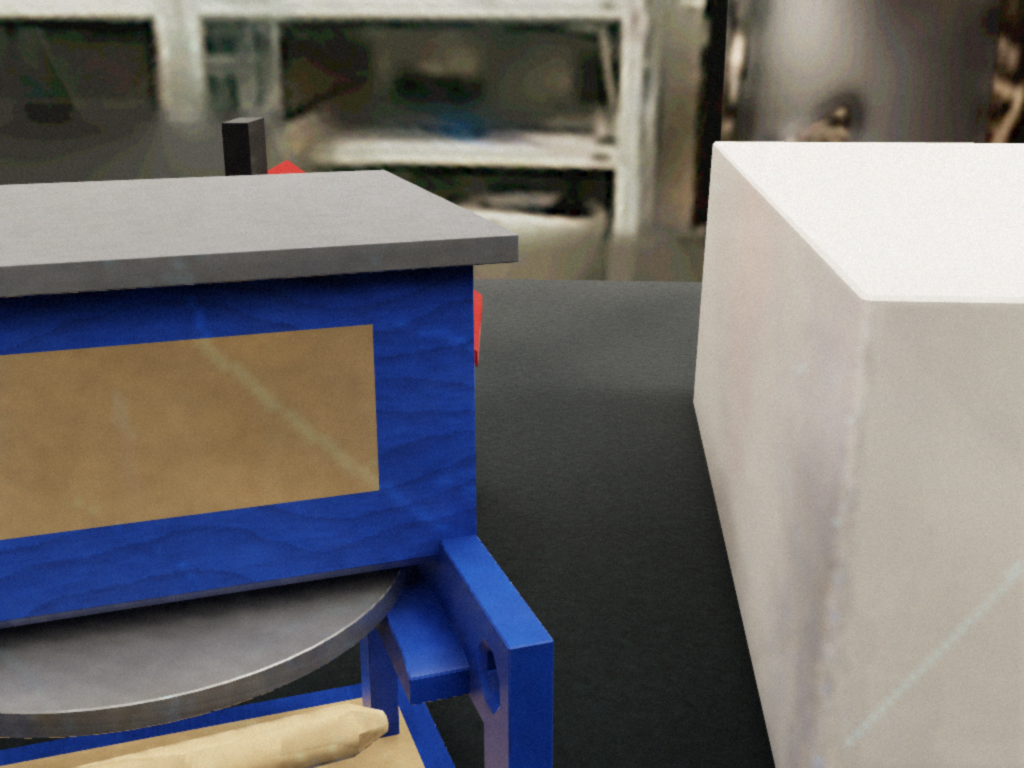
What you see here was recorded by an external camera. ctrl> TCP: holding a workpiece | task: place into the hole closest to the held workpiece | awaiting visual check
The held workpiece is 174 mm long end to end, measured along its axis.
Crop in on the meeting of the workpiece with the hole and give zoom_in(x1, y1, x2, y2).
zoom_in(220, 388, 600, 768)
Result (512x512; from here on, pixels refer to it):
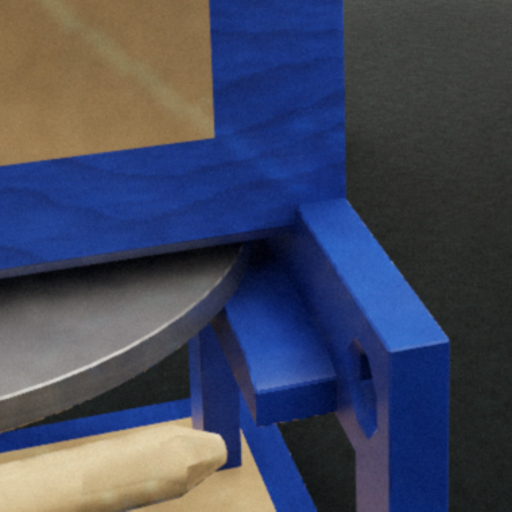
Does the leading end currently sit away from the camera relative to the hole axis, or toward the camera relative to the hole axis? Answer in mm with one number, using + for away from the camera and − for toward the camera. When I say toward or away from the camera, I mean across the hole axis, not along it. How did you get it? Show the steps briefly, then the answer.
Leading end at (223, 449), hole at (362, 388)
Gap along the axis ≈ 19.0 mm
Pushed straight in, it lands at (371, 418)
Its miss has a component of 3.7 px toward the camera
Scale that way ≈ 2.0 px/mm
Offset = 3.7 / 2.0 = 1.8 mm
=> -1.8
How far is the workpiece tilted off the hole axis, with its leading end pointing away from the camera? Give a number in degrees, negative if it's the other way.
8
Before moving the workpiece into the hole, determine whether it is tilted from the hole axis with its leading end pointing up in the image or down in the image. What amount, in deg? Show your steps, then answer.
Leading end at (223, 449)
20 mm back along its center line: (59, 489)
If it were straight, that would be at (55, 484)
The difference has a component of 6.0 px down in the image
At about 8.96 px/mm, that's 6.0 / 8.96 = 0.7 mm
Its rear end leans asin(0.7 / 20) = 2° that way, so its leading end points up in the image
=> up, 2 deg
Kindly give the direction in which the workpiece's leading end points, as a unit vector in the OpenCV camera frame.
[0.89, -0.10, 0.44]
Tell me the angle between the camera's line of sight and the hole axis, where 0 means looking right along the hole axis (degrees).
76 deg
